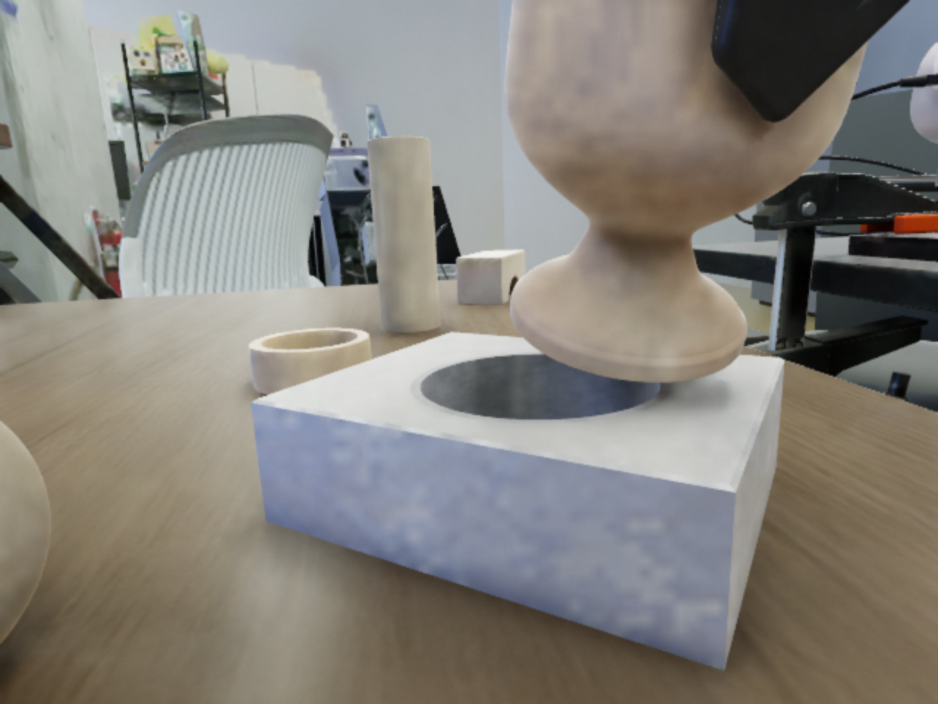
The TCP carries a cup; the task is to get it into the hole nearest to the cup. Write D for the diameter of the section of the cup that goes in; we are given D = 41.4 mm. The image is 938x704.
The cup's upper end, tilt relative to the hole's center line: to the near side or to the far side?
Near side

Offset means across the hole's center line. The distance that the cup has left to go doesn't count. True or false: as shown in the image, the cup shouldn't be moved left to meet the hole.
False

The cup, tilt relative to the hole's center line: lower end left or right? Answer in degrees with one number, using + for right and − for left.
-7

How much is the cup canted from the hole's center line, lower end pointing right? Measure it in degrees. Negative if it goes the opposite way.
-7
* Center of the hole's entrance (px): (537, 380)
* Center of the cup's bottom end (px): (622, 320)
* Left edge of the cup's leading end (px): (509, 309)
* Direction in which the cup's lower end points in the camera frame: [-0.03, 0.85, 0.52]
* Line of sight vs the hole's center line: 74°
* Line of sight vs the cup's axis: 63°
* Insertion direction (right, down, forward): [0.04, 0.97, 0.22]
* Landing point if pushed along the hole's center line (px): (621, 379)
